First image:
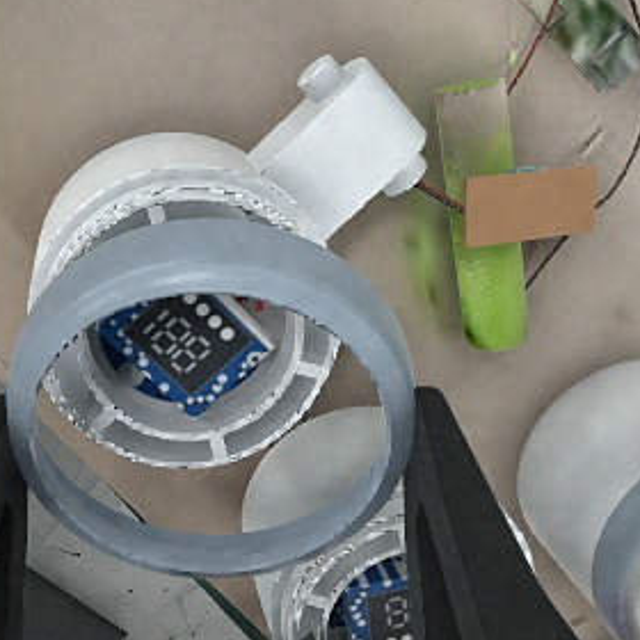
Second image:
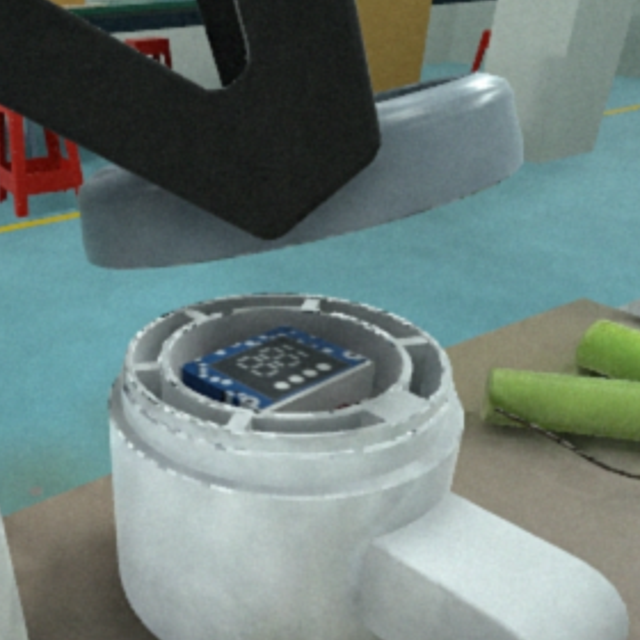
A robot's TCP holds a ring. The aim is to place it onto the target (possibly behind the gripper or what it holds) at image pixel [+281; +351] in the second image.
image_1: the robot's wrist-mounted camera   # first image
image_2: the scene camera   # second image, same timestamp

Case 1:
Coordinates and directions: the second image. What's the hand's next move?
Swing the ring's tail end 13° to the right and 8° toward the viewer, pivoting on its leading end. Then guide it straight on.
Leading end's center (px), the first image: (210,398)
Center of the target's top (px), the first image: (191,340)
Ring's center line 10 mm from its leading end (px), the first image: (208,440)
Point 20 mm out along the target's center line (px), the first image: (204,386)
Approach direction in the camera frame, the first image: [-0.10, -0.36, 0.93]
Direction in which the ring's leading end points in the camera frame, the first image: [0.05, -0.56, 0.83]
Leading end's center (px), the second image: (287,208)
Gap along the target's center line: 0.023 m
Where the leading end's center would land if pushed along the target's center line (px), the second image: (277,352)
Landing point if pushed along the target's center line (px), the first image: (194,343)
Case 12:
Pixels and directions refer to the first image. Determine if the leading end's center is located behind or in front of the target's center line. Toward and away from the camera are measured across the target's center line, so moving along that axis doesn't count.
Behind
